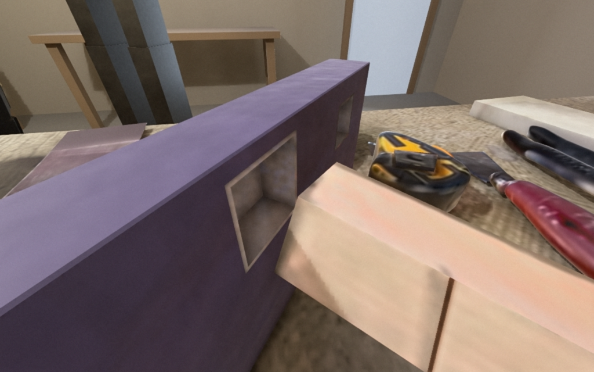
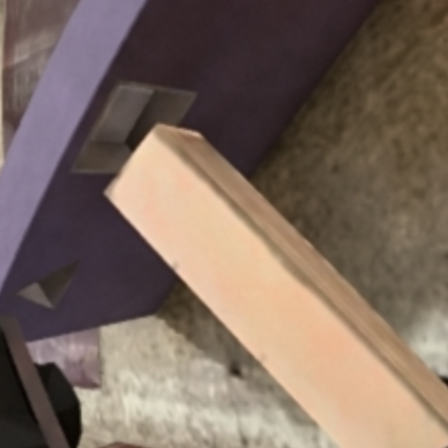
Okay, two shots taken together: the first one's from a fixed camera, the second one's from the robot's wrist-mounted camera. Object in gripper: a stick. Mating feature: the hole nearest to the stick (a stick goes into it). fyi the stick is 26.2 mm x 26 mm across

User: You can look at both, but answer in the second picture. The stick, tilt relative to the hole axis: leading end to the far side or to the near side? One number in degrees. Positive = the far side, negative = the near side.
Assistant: -10
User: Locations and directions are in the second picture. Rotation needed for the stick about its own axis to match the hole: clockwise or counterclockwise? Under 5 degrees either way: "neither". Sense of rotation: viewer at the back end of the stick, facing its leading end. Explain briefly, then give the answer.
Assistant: Across its leading end, its midline runs from [127, 193] to [178, 128]
Matched to the hole, that would run from [132, 192] to [174, 128]
So it's rolled about 11° clockwise
=> Counterclockwise
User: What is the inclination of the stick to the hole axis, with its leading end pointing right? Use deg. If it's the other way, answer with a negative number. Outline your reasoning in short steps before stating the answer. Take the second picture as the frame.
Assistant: Leading end at [152, 161]
50 mm back along its center line: [266, 279]
If it were straight, that would be at [253, 280]
The difference has a component of 11.0 px right
At about 3.65 px/mm, that's 11.0 / 3.65 = 3.0 mm
Its back end leans asin(3.0 / 50) = 3° that way, so its leading end points left
=> -3
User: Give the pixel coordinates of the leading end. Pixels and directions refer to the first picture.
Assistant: [307, 214]
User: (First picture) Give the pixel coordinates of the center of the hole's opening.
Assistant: [271, 199]
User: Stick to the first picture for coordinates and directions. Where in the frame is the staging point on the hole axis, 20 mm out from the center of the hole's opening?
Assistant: [330, 220]
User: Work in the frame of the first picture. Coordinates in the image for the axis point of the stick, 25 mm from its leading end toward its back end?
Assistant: [390, 259]
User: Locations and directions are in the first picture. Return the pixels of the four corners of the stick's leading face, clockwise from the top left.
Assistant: [298, 196], [336, 161], [312, 224], [274, 272]
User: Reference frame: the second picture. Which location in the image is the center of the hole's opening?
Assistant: [134, 131]
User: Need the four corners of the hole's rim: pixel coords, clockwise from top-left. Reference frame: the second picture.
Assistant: [119, 84], [192, 96], [147, 170], [74, 169]
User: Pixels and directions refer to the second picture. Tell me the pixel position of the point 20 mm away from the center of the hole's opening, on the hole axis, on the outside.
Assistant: [169, 171]
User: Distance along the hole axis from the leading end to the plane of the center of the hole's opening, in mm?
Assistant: 13.2 mm
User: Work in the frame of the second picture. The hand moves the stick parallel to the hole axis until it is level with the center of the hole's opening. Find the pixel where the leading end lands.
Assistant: [130, 134]
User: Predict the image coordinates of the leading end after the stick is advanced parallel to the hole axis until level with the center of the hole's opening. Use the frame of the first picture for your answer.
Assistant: [268, 200]
